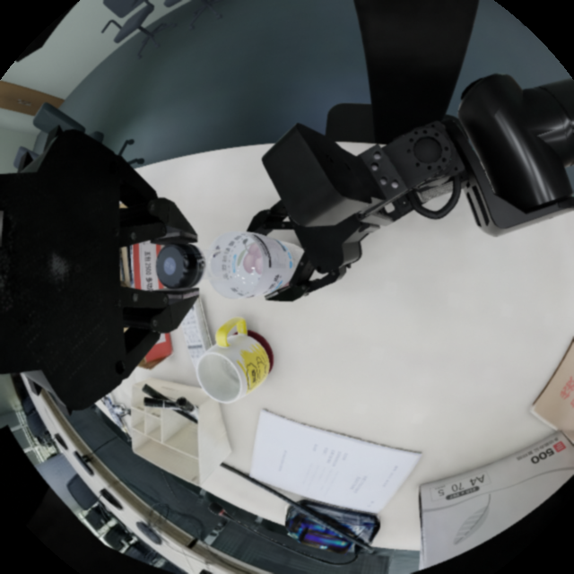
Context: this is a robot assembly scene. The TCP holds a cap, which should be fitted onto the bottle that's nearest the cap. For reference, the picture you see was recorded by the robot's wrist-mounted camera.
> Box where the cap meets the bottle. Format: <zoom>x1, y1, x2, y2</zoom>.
<zoom>150, 210, 250, 310</zoom>
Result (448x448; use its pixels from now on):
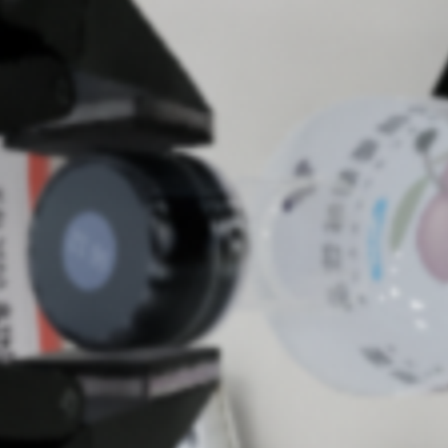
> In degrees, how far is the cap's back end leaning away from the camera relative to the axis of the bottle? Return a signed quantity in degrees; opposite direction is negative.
-3
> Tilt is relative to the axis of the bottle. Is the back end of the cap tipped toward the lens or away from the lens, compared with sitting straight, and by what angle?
Toward the lens, 3°
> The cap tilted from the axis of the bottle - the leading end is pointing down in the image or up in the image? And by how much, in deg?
0°
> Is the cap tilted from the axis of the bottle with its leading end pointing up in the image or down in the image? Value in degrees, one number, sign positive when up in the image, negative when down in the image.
0
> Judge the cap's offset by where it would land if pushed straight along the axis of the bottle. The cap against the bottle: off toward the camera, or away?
toward the camera
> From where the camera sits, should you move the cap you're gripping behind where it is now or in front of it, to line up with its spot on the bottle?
Behind
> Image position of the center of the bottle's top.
(254, 243)
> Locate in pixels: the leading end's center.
(174, 249)
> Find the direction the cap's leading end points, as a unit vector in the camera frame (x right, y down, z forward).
[0.29, -0.08, 0.95]
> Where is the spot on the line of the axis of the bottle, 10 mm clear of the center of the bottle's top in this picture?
(218, 243)
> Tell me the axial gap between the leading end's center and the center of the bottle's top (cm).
2.32 cm
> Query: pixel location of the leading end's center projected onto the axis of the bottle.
(167, 244)
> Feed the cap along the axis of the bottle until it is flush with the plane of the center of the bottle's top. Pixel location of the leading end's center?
(261, 248)
